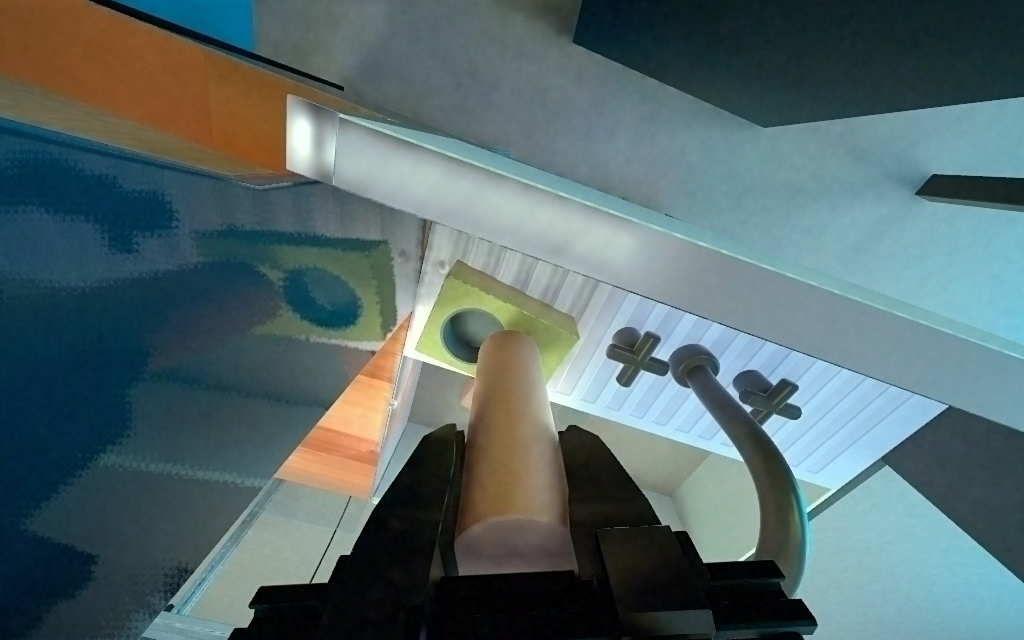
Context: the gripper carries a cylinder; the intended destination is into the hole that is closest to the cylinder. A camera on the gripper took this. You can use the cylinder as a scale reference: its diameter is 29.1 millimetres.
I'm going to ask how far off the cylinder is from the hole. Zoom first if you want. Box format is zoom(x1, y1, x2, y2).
zoom(280, 180, 720, 620)
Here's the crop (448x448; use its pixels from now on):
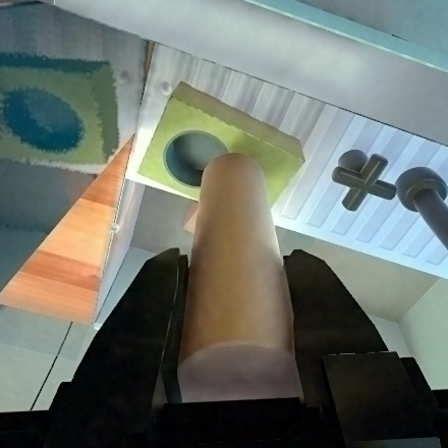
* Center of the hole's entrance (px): (196, 160)
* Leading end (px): (233, 180)
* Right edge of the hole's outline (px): (227, 167)
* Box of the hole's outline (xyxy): [165, 132, 227, 186]
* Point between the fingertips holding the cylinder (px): (236, 269)
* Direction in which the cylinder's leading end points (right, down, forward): [-0.03, -0.40, 0.92]
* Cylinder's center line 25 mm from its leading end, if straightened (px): (229, 215)
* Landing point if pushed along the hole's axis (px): (235, 161)

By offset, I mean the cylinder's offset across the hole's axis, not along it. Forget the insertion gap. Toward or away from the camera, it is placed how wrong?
Too much toward the camera

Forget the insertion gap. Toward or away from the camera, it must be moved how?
Away from the camera

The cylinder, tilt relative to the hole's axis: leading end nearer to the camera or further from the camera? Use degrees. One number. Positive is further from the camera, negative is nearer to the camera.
5

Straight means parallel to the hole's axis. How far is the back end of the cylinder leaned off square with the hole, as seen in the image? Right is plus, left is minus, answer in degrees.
4°

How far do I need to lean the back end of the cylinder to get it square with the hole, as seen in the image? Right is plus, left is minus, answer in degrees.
-4°
